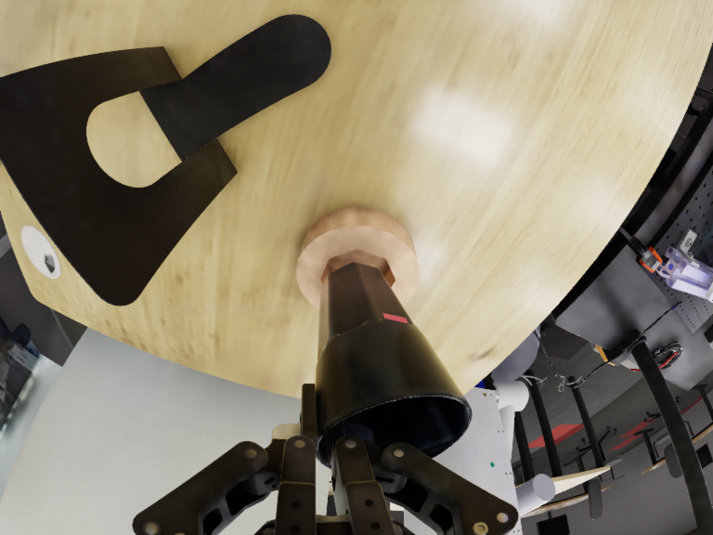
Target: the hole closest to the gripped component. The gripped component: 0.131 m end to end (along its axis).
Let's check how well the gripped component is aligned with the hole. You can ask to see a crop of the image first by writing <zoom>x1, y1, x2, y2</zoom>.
<zoom>190, 210, 500, 520</zoom>
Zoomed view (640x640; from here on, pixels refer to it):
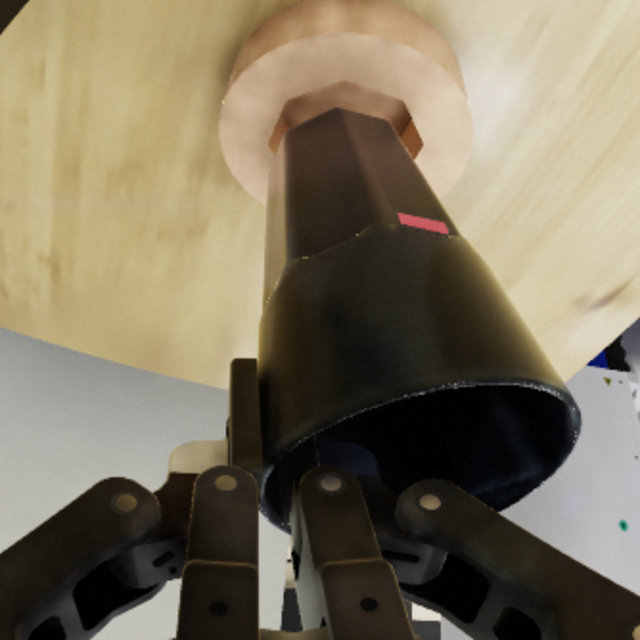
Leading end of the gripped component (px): (338, 167)
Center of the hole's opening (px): (345, 144)
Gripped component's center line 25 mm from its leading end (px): (349, 207)
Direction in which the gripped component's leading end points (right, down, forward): [-0.16, -0.49, 0.86]
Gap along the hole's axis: 7.8 mm
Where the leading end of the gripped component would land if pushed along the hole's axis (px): (338, 153)

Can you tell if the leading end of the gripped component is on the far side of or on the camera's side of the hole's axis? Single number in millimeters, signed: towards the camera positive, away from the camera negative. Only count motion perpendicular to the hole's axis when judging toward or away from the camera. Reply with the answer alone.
-4.7

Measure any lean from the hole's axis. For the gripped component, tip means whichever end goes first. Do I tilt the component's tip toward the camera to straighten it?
Yes.

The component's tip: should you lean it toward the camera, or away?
toward
